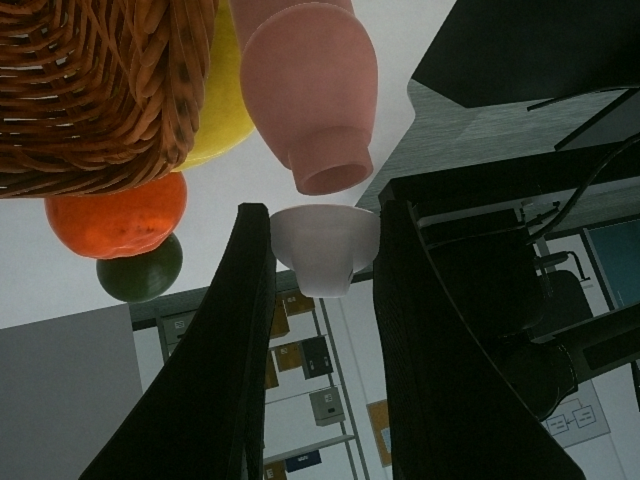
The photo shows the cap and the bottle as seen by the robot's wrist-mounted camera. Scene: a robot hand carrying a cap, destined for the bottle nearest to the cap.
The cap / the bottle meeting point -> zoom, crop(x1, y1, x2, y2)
crop(200, 140, 440, 380)
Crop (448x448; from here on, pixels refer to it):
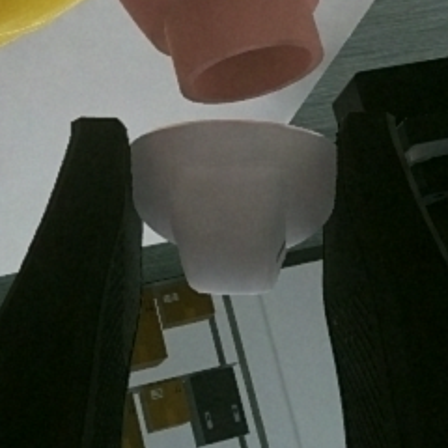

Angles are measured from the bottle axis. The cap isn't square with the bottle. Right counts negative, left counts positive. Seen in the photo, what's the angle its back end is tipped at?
16°

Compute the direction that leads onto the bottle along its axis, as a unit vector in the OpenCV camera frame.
[-0.25, -0.94, 0.25]

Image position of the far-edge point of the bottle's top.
(257, 97)

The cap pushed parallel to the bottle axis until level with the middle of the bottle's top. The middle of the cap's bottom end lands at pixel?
(222, 102)

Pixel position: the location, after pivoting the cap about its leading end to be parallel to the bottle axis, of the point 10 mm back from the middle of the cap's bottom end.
(253, 218)

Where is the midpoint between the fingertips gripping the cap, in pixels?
(232, 166)

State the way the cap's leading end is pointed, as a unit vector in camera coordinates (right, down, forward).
[0.03, -0.97, 0.22]

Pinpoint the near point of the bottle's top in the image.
(246, 46)

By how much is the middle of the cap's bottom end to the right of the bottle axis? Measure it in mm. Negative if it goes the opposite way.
-4.8

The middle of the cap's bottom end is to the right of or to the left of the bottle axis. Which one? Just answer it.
left

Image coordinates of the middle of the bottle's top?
(252, 73)

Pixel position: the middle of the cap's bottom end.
(234, 147)

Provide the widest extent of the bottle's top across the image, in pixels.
149 px

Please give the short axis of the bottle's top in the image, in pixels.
52 px

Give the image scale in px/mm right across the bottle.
7.8

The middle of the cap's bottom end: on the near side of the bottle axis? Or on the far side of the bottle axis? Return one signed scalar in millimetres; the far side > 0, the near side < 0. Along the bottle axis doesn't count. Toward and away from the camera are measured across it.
7.8

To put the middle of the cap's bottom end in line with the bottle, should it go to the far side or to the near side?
near side
